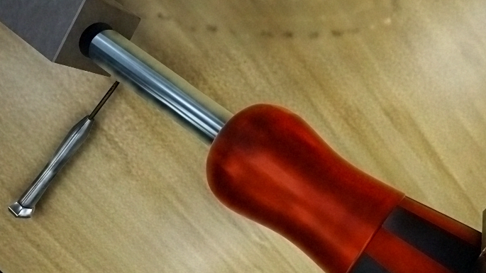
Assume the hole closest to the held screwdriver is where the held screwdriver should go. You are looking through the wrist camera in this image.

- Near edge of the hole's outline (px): (83, 30)
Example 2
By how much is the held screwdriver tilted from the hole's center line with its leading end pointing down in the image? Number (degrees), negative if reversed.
1
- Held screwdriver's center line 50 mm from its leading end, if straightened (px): (237, 145)
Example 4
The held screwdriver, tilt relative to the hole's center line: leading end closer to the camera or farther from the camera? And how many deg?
Farther, 1°
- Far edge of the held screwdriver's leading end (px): (116, 55)
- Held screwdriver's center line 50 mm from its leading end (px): (237, 142)
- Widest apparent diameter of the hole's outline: 40 px
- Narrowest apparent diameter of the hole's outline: 31 px
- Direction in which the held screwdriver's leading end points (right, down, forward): [-0.80, -0.56, 0.23]
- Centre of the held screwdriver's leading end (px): (104, 46)
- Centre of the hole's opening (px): (97, 40)
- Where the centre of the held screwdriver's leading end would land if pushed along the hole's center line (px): (92, 37)
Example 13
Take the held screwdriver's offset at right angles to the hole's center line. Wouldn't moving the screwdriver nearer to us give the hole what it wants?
No
